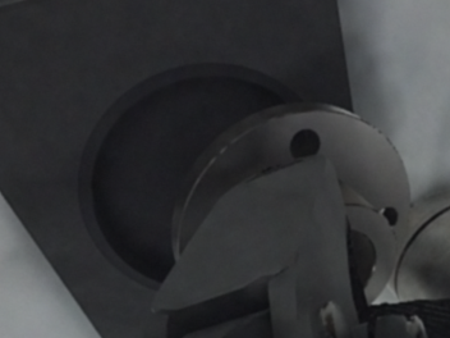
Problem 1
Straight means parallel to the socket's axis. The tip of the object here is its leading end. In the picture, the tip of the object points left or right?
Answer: left
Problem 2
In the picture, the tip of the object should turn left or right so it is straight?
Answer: right
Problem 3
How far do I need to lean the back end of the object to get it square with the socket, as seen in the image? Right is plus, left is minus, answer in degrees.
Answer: -2.5°
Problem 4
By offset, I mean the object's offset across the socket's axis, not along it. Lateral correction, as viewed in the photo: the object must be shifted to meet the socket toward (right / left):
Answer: Left
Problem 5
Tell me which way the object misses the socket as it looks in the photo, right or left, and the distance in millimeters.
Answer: Right, 12.7 millimeters
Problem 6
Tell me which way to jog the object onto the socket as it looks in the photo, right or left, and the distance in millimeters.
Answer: Left, 12.7 millimeters
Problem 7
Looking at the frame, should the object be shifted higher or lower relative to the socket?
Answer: Lower
